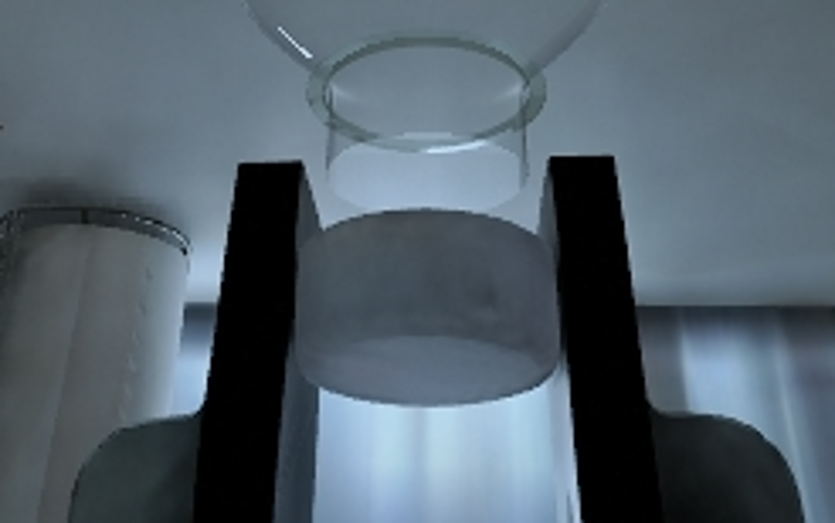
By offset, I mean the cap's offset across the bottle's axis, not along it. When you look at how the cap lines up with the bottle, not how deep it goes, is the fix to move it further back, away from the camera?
No

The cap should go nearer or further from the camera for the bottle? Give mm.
Nearer, 2.0 mm.

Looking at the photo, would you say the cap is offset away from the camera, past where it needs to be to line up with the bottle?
Yes

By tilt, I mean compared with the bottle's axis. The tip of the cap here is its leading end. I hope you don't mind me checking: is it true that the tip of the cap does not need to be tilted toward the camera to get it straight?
No
